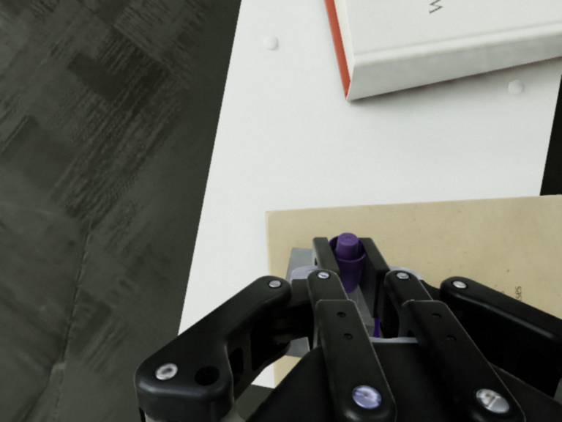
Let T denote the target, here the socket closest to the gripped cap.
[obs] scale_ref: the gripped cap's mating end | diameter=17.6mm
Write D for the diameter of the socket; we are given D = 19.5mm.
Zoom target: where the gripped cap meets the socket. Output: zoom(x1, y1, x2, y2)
zoom(280, 220, 400, 340)
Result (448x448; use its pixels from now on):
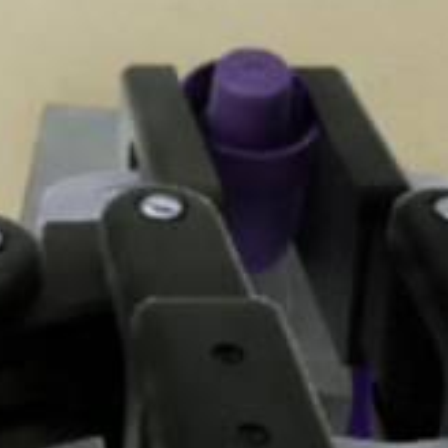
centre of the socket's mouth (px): [221, 288]
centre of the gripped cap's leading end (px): [231, 230]
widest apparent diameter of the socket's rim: 143 px
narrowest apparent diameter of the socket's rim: 103 px
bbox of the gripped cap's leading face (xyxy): [172, 186, 291, 277]
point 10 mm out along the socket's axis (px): [227, 236]
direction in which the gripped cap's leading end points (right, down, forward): [0.01, 0.80, 0.60]
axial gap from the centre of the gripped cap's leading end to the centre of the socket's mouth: 11 mm
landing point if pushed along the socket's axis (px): [223, 287]
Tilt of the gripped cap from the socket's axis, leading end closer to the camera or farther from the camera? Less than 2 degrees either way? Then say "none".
farther
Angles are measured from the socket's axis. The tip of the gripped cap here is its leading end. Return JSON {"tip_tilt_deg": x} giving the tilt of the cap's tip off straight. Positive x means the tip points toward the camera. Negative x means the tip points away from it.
{"tip_tilt_deg": -5}
